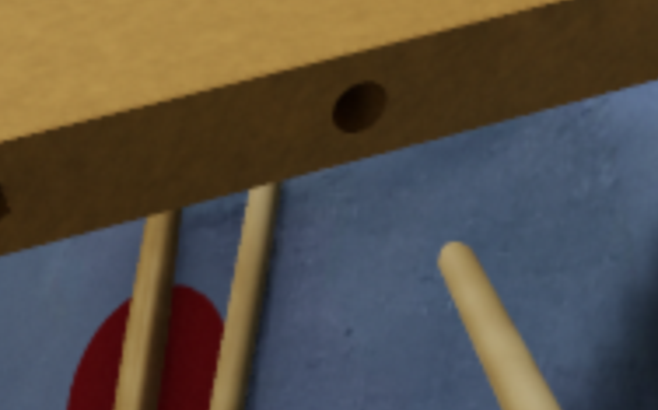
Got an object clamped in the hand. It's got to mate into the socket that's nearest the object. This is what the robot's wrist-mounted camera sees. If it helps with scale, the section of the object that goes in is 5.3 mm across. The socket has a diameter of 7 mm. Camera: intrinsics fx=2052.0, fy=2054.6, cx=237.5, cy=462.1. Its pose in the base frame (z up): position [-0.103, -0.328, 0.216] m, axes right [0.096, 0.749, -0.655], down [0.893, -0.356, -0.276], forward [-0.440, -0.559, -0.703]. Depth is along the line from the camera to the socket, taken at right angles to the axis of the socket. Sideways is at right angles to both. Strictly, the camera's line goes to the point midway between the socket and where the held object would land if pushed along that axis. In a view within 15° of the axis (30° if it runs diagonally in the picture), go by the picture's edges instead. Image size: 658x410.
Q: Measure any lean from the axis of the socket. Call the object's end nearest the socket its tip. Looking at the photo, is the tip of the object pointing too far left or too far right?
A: It's pointing too far right.

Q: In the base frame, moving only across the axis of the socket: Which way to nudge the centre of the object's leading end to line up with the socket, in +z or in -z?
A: -z

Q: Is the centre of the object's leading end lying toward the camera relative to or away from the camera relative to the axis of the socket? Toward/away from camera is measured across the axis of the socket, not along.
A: toward

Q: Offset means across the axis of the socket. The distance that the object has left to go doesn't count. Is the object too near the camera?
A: Yes

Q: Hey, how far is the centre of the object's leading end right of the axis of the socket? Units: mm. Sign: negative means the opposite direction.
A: -1.7

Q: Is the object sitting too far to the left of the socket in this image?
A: Yes

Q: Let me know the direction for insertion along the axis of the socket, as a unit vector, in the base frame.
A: [-0.91, -0.42, 0.00]

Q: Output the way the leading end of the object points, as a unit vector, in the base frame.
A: [-0.89, -0.36, -0.27]

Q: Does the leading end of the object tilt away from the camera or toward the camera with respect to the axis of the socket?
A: away
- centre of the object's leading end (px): x=453, y=253
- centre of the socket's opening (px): x=359, y=107
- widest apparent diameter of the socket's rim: 61 px
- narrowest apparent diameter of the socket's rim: 43 px
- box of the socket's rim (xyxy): [332, 81, 386, 133]
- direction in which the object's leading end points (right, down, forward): [-0.17, -0.59, 0.79]
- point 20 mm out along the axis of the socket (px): x=438, y=208
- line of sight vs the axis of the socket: 45°
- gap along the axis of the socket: 30.8 mm
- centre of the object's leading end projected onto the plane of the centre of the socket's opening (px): x=328, y=92
